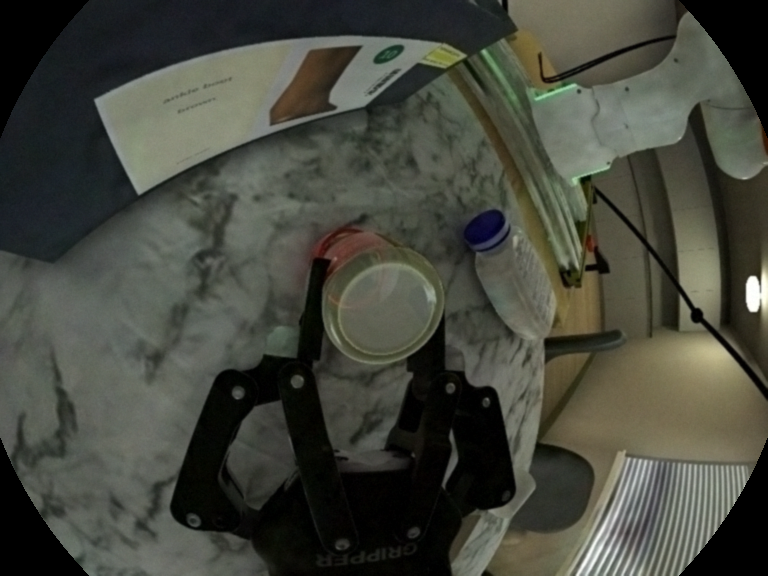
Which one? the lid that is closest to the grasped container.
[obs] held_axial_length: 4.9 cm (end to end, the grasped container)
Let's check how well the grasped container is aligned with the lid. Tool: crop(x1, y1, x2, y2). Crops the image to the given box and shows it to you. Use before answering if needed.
crop(300, 160, 520, 380)
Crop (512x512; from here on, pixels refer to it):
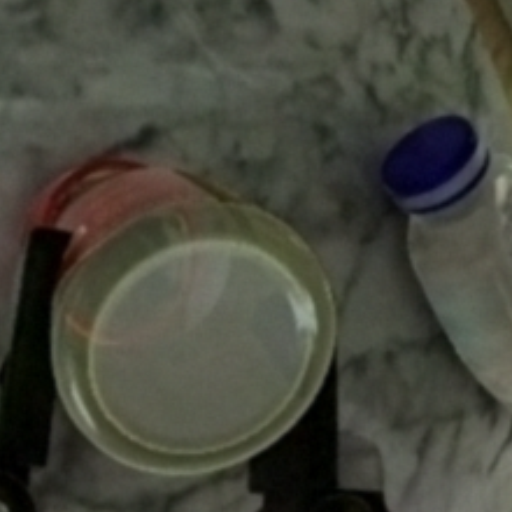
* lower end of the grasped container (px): (140, 262)
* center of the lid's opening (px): (126, 249)
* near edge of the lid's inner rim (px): (49, 265)
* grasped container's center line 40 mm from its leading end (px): (190, 334)
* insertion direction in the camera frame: [-0.59, 0.06, 0.81]
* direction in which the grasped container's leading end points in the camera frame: [-0.27, -0.33, 0.90]
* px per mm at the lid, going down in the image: 4.3
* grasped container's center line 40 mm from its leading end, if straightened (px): (268, 238)
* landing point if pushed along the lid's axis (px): (108, 268)

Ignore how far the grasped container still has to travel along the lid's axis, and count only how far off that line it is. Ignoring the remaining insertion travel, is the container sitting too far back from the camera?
No.

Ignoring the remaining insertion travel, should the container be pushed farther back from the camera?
Yes.

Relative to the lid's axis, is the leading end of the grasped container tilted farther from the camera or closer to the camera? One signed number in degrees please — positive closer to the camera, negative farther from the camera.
-24

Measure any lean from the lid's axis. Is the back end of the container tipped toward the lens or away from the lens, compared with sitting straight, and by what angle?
Toward the lens, 24°

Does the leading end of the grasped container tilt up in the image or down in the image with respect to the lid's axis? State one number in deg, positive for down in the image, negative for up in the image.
-18

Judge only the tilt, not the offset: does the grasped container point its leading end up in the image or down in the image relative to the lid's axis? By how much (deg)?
up, 18°
